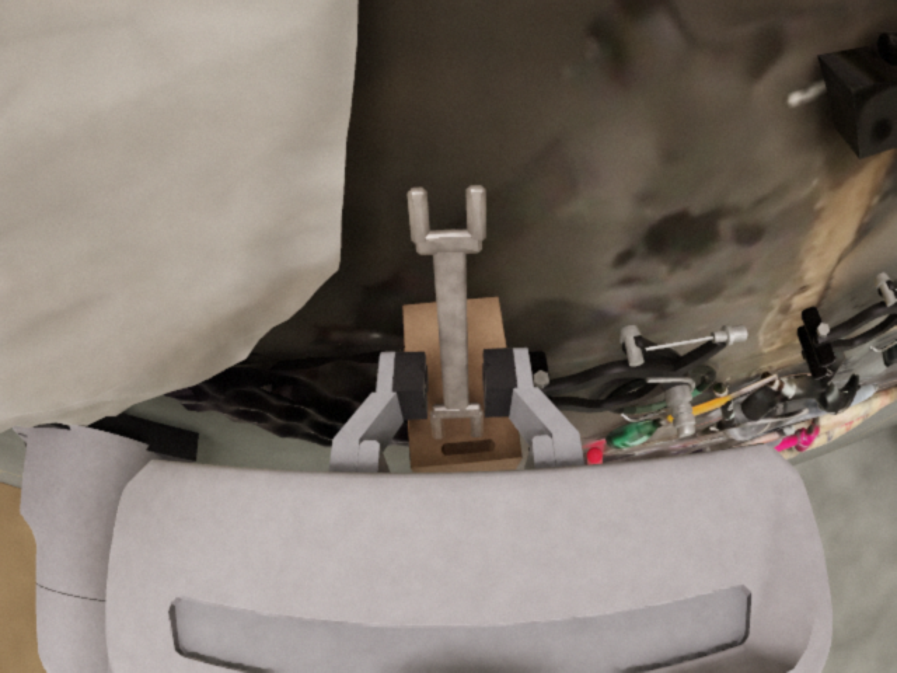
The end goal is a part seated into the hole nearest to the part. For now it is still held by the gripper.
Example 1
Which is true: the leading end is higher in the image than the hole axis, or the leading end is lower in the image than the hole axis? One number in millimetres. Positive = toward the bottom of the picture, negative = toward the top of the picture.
-4.1
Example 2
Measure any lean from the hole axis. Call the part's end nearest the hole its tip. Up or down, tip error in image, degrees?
Down 22°
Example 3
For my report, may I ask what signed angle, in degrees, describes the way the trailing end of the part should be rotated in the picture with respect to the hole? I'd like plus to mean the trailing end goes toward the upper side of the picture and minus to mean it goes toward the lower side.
-22°
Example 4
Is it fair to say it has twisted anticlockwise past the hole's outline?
No
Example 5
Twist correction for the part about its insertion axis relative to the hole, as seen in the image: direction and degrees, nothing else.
counterclockwise 3°
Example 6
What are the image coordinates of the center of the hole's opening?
[468, 447]
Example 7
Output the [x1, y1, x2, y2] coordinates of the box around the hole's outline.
[440, 438, 495, 455]
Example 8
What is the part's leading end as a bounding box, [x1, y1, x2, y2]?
[432, 432, 483, 441]
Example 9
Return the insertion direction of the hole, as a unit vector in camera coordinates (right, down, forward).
[0.04, 0.46, 0.89]
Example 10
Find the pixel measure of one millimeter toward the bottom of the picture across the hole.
2.4
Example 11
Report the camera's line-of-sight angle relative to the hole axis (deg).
13°
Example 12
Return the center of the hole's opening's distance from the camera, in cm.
17.8 cm
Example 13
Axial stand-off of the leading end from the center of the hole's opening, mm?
Can't tell exactly from nearly end-on: probably 0 to 5 mm. A look from the side would help.
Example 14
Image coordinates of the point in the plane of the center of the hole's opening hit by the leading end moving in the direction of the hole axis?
[457, 437]
